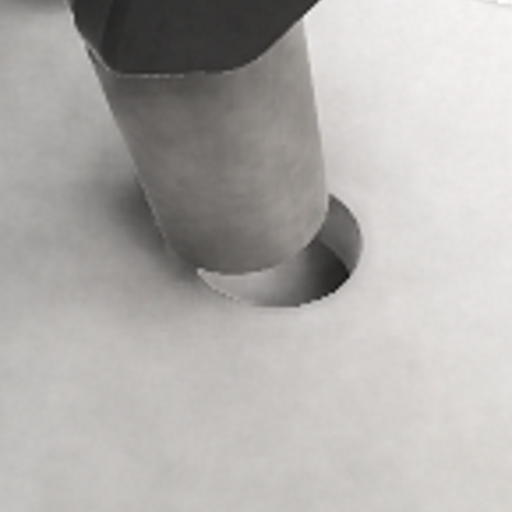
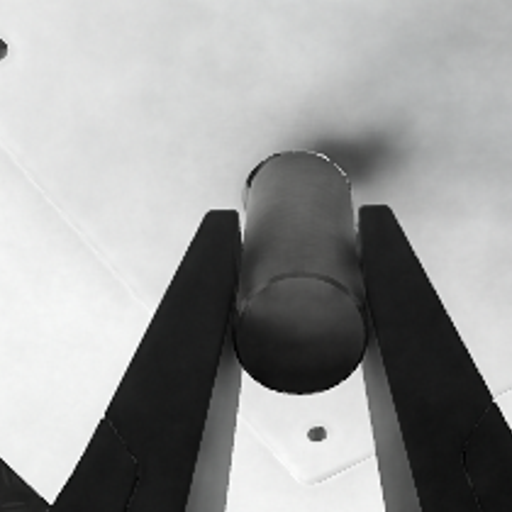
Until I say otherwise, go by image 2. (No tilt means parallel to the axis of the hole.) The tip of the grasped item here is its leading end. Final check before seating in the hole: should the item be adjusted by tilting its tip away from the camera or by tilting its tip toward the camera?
It should be adjusted by tilting its tip 12° toward the camera.
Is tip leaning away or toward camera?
away
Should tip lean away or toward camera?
toward
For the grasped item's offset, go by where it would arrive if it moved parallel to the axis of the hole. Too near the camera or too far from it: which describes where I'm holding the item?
Too near the camera.
